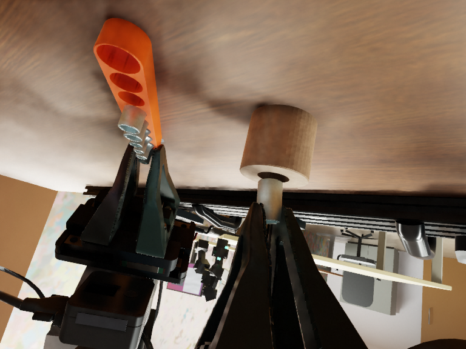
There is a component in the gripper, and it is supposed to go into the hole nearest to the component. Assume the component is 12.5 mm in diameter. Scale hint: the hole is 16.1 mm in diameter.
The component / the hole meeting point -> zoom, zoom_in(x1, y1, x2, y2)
zoom_in(230, 140, 330, 240)
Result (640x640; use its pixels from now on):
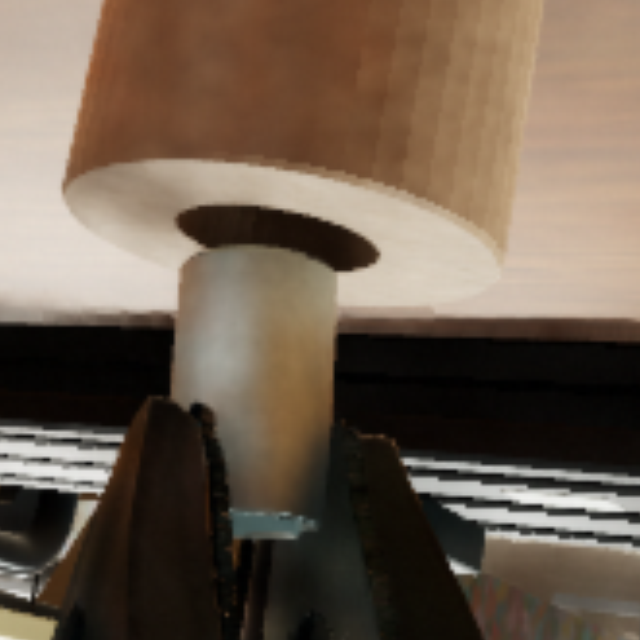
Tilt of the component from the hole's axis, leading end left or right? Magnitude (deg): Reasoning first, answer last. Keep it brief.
Leading end at (258, 268)
20 mm back along its center line: (243, 519)
If it were straight, that would be at (212, 516)
The difference has a component of 31.6 px right
At about 13.27 px/mm, that's 31.6 / 13.27 = 2.4 mm
Its tail end leans asin(2.4 / 20) = 7° that way, so its leading end points left
Final answer: 7 degrees left
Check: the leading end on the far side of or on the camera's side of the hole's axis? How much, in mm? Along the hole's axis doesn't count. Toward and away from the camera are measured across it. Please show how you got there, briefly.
Leading end at (258, 268), hole at (276, 239)
Gap along the axis ≈ 2.0 mm
Pushed straight in, it lands at (263, 245)
Its miss has a component of 7.8 px away from the camera
Scale that way ≈ 3.59 px/mm
Offset = 7.8 / 3.59 = 2.2 mm
Final answer: 2.2 mm to the far side
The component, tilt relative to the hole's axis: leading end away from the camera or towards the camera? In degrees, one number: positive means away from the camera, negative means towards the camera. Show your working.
If it were straight, the component would be seen about 74° from end-on
It's seen about 72° from end-on
Its tail end leans 74 - 72 = 2° towards the camera, so its leading end points away from the camera
Final answer: +2
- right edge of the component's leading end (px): (337, 274)
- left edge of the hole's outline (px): (175, 221)
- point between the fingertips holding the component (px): (244, 456)
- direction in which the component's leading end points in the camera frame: [0.10, -0.94, 0.32]
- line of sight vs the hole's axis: 73 degrees
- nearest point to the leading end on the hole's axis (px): (272, 263)
